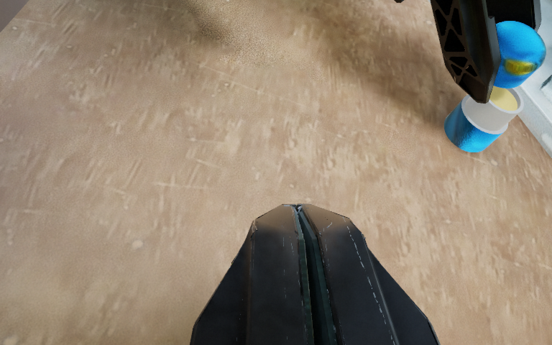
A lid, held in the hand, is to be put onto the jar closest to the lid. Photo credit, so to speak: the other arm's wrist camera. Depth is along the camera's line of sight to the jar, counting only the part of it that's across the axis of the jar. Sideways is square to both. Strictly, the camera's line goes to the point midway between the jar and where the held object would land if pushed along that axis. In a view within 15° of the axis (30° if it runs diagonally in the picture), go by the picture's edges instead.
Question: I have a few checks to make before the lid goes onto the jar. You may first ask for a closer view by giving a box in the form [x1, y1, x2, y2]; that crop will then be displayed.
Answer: [422, 10, 552, 140]
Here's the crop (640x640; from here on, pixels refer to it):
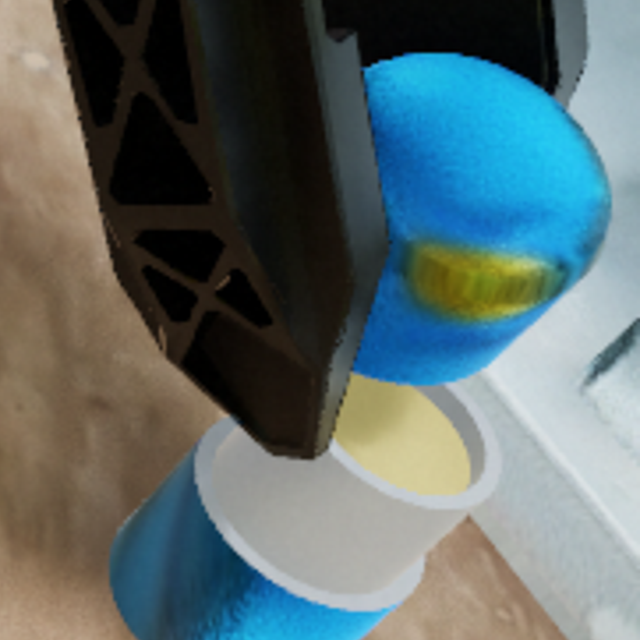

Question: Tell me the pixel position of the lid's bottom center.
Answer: (377, 269)

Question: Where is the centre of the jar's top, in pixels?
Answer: (398, 420)

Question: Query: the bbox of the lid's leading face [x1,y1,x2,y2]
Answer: [239, 155, 515, 390]

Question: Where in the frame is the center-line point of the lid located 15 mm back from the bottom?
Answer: (455, 186)

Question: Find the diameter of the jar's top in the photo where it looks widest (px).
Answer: 232 px

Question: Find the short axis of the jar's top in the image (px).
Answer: 133 px

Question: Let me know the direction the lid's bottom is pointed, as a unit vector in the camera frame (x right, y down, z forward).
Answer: [-0.11, 0.39, 0.92]

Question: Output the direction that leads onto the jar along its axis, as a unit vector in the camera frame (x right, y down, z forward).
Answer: [-0.23, 0.51, 0.83]

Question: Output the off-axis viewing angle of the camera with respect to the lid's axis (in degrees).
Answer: 48 degrees

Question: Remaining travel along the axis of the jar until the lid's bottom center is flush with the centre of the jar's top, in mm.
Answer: 12.2 mm

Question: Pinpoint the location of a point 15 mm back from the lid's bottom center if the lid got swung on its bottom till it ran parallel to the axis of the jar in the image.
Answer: (465, 173)

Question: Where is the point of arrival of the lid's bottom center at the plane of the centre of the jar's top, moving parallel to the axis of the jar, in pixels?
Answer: (312, 341)

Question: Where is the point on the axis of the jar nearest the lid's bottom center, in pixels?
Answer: (468, 350)

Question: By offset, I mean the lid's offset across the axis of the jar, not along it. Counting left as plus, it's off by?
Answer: 13.7 mm

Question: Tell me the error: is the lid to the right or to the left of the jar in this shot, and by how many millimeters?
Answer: To the left, 13.7 millimeters

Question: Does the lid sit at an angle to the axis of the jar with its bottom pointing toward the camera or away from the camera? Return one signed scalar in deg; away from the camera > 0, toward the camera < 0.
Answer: 11
